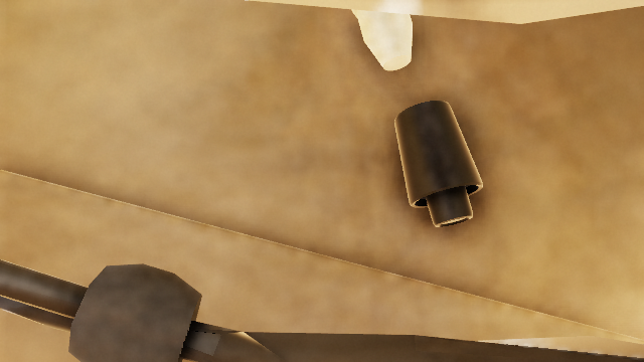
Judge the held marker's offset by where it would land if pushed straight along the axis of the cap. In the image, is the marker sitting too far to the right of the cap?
No
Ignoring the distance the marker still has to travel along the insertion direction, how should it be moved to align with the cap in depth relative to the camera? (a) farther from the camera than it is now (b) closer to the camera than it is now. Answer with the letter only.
b
